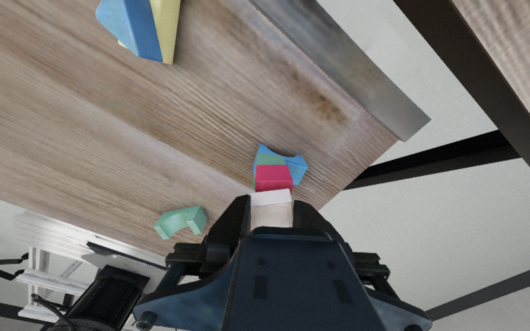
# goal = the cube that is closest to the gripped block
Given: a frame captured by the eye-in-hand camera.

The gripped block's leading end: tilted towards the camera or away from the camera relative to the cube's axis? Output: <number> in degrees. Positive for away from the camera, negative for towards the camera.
-2
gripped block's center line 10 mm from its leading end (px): [272, 213]
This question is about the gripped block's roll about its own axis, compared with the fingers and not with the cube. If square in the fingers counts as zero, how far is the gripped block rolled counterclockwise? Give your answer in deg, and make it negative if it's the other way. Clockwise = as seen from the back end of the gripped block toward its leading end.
12
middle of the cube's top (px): [273, 196]
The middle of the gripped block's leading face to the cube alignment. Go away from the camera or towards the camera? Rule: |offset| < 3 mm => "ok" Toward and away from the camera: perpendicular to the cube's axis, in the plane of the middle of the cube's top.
towards
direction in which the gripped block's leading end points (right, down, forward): [0.00, -0.49, 0.87]
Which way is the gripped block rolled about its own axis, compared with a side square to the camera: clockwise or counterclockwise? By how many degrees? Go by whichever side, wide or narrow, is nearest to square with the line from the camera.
6 degrees counterclockwise
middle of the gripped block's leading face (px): [271, 204]
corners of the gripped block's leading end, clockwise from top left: [249, 192], [289, 187], [292, 215], [256, 219]
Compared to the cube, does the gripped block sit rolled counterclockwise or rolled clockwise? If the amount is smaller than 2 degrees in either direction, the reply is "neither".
counterclockwise
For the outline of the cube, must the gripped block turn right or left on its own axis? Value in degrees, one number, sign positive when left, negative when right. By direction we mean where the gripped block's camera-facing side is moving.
-10
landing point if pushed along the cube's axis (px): [271, 201]
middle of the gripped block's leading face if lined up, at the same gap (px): [273, 199]
